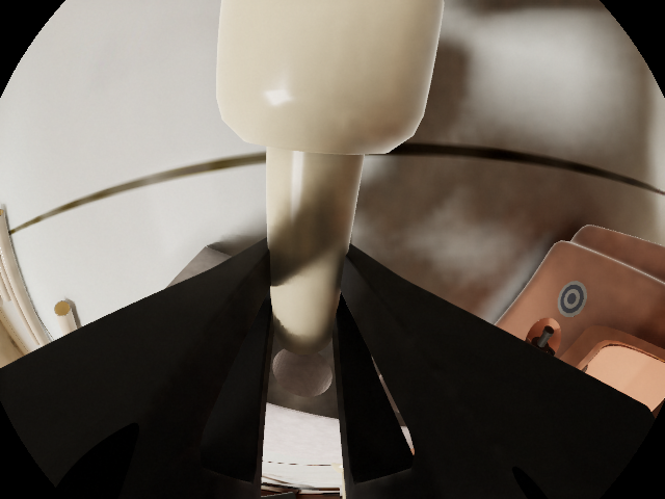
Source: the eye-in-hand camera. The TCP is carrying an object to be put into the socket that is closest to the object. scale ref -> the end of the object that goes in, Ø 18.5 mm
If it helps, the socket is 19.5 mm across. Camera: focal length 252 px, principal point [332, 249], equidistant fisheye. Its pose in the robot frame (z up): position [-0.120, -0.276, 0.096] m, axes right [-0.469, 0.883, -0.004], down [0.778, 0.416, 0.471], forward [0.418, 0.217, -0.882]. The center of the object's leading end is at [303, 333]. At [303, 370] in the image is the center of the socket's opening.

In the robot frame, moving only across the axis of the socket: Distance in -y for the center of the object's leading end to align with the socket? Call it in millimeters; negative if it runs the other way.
-3.6
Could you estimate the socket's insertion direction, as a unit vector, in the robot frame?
[0.99, 0.14, 0.00]
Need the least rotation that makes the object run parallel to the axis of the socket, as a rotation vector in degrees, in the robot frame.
[0, -1, -14]
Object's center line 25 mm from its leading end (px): [307, 263]
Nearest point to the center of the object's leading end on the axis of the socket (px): [313, 349]
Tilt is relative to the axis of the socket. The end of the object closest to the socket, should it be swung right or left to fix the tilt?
It should be swung left.
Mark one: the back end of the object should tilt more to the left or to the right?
right
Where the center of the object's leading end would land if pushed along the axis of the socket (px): [293, 355]
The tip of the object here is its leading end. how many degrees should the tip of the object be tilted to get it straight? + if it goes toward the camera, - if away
+4.8°
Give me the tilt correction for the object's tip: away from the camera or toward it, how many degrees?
Toward the camera, 4.8°
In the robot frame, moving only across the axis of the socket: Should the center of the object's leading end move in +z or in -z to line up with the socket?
+z
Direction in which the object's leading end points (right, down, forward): [-0.11, 0.87, 0.49]
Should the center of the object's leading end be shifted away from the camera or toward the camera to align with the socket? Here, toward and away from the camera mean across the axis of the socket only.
Toward
